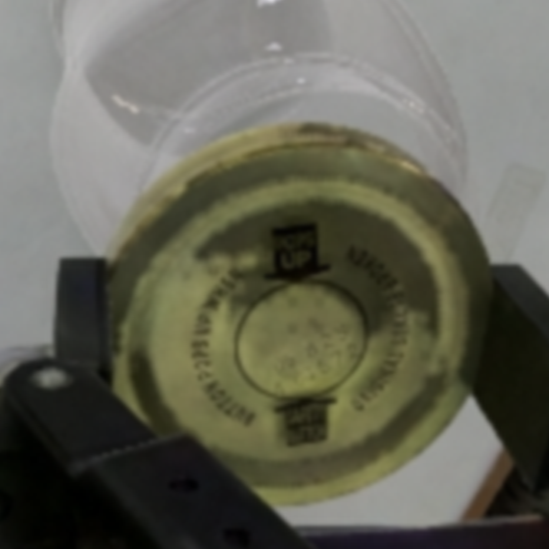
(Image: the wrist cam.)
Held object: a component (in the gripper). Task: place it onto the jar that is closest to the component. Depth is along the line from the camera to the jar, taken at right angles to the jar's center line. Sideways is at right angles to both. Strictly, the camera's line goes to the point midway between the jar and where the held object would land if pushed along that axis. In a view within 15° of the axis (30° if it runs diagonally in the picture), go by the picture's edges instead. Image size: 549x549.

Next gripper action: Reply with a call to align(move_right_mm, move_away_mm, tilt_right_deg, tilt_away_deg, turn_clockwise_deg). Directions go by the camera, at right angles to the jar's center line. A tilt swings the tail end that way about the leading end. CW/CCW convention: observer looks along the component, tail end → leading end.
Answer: align(8.6, -5.0, 0, 4, 0)
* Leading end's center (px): (288, 312)
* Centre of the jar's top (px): (316, 249)
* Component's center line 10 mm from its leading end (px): (300, 340)
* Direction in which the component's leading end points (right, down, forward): [0.03, -0.27, 0.96]
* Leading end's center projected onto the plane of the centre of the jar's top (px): (281, 294)
